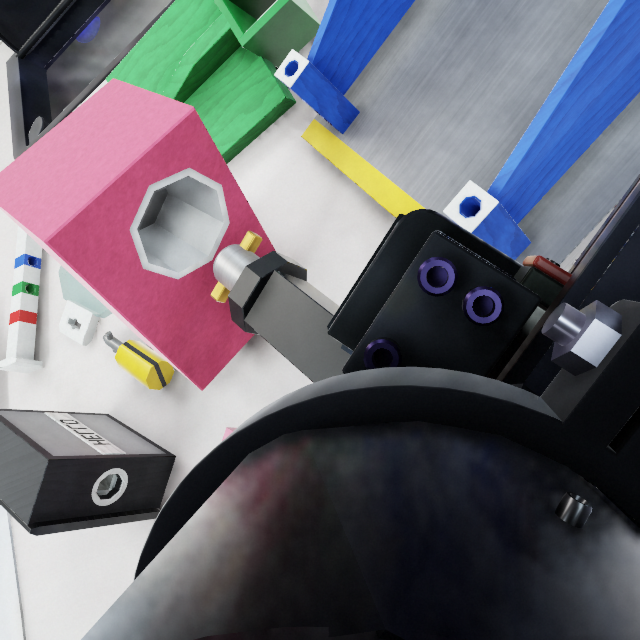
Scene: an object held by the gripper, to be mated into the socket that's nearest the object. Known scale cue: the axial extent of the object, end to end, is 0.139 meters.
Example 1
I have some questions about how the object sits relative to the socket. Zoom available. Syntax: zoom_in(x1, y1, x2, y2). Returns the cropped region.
zoom_in(20, 90, 340, 410)
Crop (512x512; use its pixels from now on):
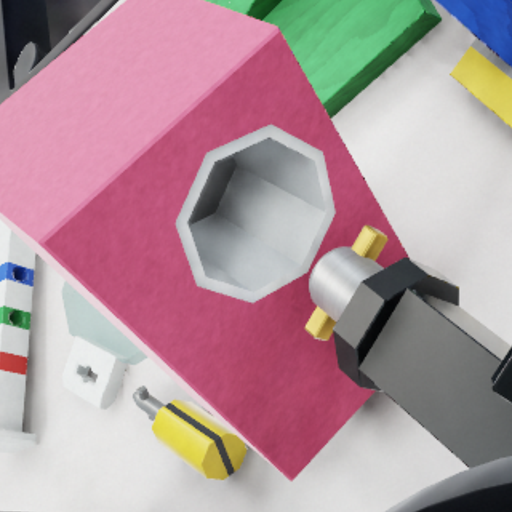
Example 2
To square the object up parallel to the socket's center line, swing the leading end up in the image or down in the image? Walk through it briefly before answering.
Leading end at (334, 274)
50 mm back along its center line: (483, 396)
If it were straight, that would be at (490, 366)
The difference has a component of 29.6 px down in the image
At about 5.04 px/mm, that's 29.6 / 5.04 = 5.9 mm
Its back end leans asin(5.9 / 50) = 7° that way, so its leading end points up in the image
Final answer: down
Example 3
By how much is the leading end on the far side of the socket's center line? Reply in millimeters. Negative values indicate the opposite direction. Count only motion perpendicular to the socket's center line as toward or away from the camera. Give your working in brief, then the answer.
Leading end at (334, 274), socket at (261, 217)
Gap along the axis ≈ 11.6 mm
Pushed straight in, it lands at (304, 256)
Its miss has a component of 56.4 px farther from the camera
Scale that way ≈ 3.45 px/mm
Offset = 56.4 / 3.45 = 16.3 mm
Final answer: +16.3
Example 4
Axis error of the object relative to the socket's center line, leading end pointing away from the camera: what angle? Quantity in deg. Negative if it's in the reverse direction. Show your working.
If it were straight, the object would be seen about 44° from end-on
It's seen about 49° from end-on
Its back end leans 49 - 44 = 5° farther from the camera, so its leading end points closer to the camera
Final answer: -5
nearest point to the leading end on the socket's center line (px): (292, 235)
